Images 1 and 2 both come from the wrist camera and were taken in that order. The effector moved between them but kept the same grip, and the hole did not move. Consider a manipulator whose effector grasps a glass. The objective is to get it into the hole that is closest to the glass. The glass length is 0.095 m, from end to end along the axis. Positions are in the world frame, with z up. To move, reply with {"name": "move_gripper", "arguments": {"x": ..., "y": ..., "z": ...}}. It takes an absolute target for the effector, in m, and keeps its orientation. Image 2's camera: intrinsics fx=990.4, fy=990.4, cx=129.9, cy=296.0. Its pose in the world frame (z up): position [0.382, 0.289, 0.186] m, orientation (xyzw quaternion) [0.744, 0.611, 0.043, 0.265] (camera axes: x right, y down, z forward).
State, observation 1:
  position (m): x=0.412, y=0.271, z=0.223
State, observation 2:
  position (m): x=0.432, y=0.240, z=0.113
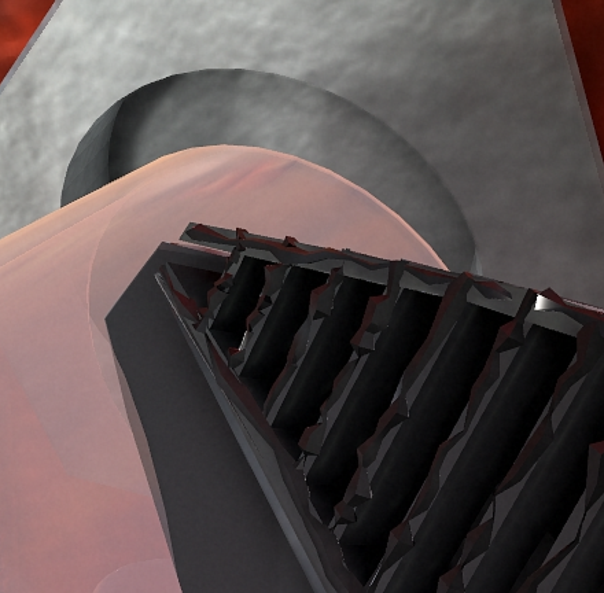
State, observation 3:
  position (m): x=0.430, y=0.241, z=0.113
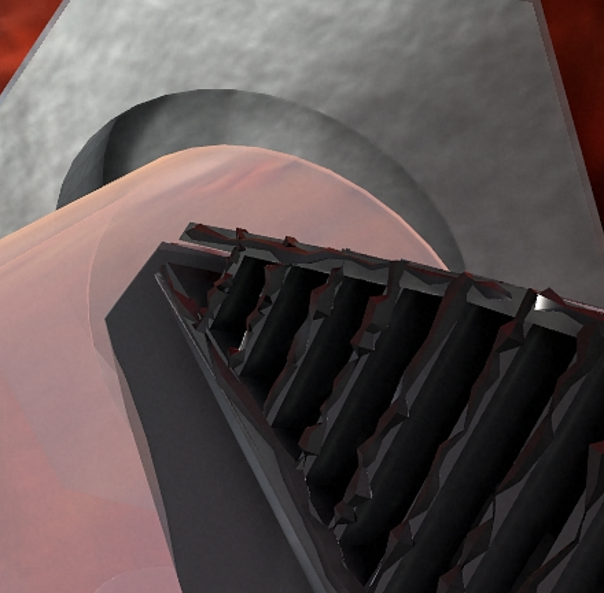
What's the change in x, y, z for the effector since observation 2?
x=-0.002, y=0.001, z=0.000

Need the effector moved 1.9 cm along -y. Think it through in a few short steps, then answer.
Now at x=0.430, y=0.241, z=0.113
Move by x=0.000, y=-0.019, z=0.000
x: 0.430 + 0.000 = 0.430
y: 0.241 - 0.019 = 0.222
z: 0.113 + 0.000 = 0.113
So: {"name": "move_gripper", "arguments": {"x": 0.430, "y": 0.222, "z": 0.113}}
